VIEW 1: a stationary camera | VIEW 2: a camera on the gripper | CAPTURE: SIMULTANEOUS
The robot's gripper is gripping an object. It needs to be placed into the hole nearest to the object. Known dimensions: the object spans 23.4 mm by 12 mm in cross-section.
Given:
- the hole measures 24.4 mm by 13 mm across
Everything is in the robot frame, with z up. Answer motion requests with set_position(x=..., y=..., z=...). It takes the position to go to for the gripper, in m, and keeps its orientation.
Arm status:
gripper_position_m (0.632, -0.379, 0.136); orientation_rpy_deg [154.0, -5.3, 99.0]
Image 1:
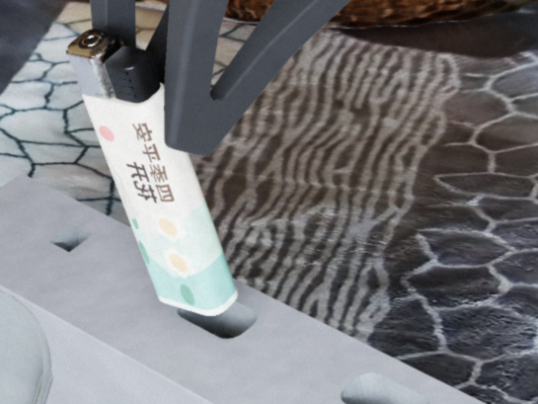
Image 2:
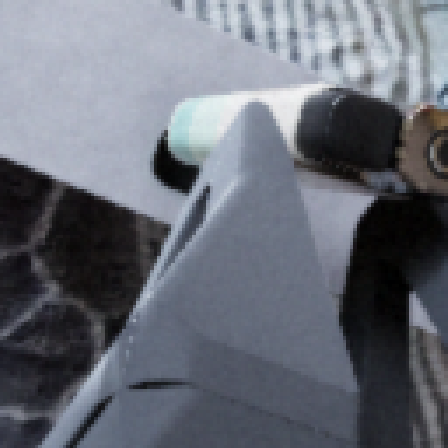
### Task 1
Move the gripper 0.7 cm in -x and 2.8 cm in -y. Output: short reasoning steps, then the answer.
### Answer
Now at (0.632, -0.379, 0.136)
Move by (-0.007, -0.028, 0.000)
x: 0.632 - 0.007 = 0.625
y: -0.379 - 0.028 = -0.407
z: 0.136 + 0.000 = 0.136
So: set_position(x=0.625, y=-0.407, z=0.136)
